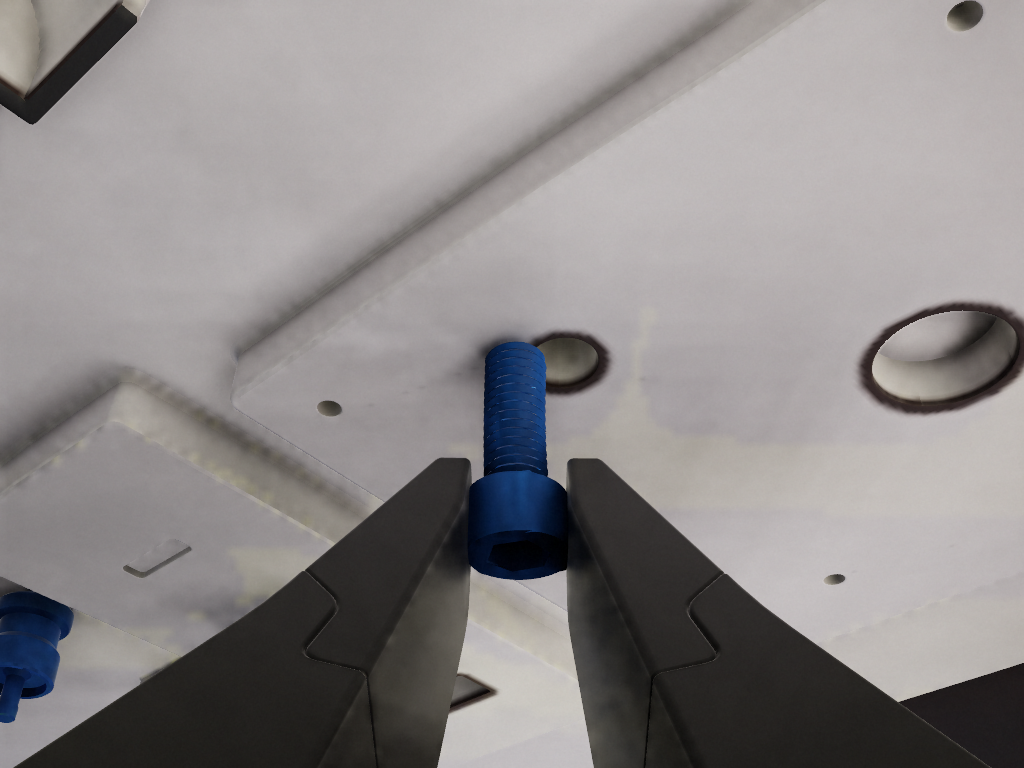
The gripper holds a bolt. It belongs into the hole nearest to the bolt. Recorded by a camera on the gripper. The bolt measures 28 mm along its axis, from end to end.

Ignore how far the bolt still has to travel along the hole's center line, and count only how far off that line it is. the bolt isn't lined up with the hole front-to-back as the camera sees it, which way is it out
forward, toward the camera
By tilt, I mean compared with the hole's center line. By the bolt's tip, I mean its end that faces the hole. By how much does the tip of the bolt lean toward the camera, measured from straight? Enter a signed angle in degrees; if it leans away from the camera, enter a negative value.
6°
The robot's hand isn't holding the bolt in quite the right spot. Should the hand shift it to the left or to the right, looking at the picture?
It should shift it to the right.
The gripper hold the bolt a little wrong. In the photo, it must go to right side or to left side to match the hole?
Right side
